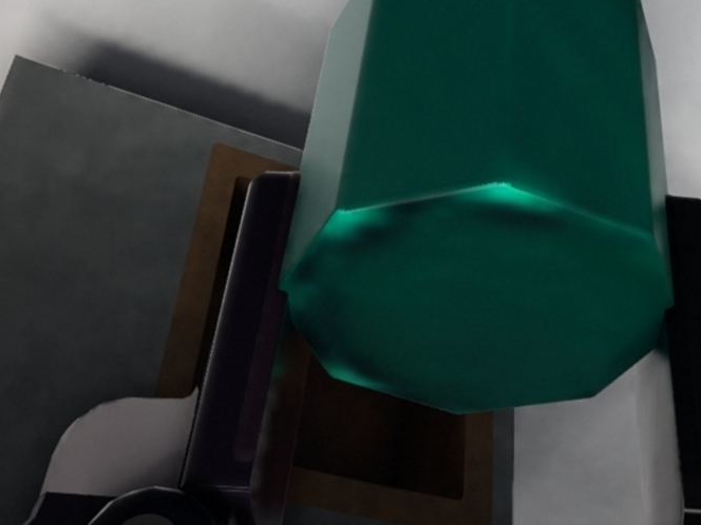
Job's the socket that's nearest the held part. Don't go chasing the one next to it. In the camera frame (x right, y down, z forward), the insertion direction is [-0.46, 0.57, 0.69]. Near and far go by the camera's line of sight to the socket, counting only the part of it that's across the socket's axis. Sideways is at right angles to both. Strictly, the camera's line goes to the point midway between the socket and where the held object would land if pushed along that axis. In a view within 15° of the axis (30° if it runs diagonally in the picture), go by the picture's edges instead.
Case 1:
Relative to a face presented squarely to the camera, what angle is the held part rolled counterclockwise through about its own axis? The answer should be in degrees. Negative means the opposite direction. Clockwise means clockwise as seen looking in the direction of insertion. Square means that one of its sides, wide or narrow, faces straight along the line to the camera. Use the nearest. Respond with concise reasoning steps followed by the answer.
Across its leading end, its midline runs from (341, 227) to (477, 276)
Square to the camera, that would run from (353, 202) to (468, 302)
So it's rolled about 27° counterclockwise
Answer: 27
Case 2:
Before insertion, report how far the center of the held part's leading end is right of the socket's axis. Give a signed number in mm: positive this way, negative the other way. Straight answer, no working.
-0.3
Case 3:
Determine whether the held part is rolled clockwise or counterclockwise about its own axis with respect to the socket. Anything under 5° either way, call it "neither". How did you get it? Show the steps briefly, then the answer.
Across its leading end, its midline runs from (341, 227) to (477, 276)
Matched to the socket, that would run from (340, 230) to (478, 273)
So it's rolled about 3° clockwise
Answer: neither
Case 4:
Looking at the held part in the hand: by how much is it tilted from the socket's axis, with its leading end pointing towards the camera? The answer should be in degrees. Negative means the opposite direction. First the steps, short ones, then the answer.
If it were straight, the held part would be seen about 40° from end-on
It's seen about 42° from end-on
Its back end leans 42 - 40 = 2° away from the camera, so its leading end points towards the camera
Answer: 2
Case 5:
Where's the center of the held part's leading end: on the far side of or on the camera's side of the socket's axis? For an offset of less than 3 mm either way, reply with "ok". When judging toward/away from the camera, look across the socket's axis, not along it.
Camera's side
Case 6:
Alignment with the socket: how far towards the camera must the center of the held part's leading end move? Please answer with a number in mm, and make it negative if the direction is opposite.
-4.3
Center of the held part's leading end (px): (410, 252)
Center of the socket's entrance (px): (343, 332)
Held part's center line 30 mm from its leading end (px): (535, 106)
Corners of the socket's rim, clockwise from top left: (235, 172), (471, 248), (463, 507), (180, 439)
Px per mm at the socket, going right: 7.1
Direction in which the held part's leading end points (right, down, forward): [-0.46, 0.58, 0.67]
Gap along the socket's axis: 27.9 mm
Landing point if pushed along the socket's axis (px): (324, 350)
